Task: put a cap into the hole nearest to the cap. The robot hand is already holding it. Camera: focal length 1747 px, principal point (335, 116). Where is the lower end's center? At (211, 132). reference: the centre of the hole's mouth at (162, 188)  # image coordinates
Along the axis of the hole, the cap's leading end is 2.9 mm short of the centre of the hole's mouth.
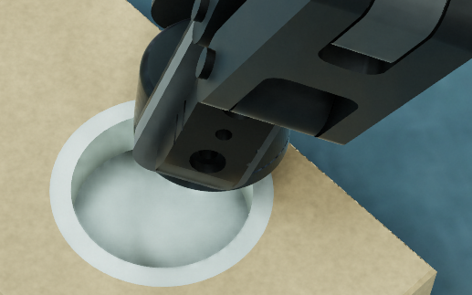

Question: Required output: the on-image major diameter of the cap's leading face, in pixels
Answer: 156 px
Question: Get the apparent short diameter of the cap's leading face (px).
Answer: 118 px
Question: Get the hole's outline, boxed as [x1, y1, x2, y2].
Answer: [71, 114, 253, 267]
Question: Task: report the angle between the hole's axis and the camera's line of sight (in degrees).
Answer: 32 degrees
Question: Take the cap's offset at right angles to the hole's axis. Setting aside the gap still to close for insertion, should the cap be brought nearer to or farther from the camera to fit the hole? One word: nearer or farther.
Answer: nearer
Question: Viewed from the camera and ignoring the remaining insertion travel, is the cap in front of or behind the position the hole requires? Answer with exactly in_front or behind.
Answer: behind
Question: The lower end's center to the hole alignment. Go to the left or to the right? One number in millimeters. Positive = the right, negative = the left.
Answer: -8.8
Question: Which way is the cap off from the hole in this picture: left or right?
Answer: right
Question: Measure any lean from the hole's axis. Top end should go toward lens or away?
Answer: toward
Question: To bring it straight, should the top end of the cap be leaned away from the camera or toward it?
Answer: Lean it 6 degrees toward the camera.
